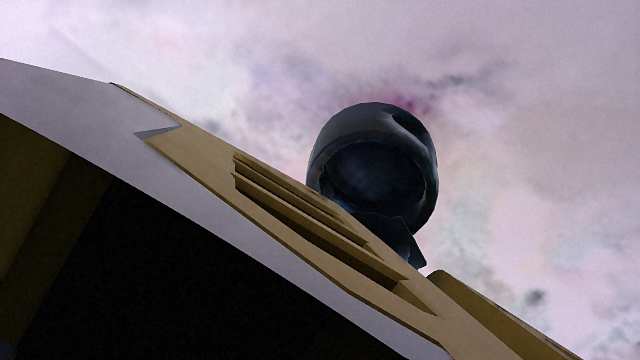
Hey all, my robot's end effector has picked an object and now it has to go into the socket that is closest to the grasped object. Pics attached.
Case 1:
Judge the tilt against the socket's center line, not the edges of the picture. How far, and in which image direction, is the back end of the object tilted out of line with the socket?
3° to the left
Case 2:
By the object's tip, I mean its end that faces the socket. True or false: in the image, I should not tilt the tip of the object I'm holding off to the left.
False
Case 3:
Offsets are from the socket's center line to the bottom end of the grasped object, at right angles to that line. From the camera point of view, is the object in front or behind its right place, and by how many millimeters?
Behind, 7.7 mm
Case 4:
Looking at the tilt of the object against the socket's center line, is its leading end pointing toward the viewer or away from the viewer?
toward
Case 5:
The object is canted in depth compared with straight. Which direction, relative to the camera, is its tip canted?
Toward the camera
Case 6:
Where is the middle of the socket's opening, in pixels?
(370, 193)
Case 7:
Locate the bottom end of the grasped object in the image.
(366, 253)
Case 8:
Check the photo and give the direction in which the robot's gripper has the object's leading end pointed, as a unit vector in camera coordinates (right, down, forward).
[0.16, -0.54, 0.82]
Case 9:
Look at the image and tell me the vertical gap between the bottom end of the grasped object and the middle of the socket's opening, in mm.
1.5
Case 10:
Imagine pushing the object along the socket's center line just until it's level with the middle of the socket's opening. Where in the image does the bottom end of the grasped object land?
(366, 247)
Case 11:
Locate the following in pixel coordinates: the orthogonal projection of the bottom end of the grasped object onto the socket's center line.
(370, 199)
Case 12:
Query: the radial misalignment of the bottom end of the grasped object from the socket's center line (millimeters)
7.7
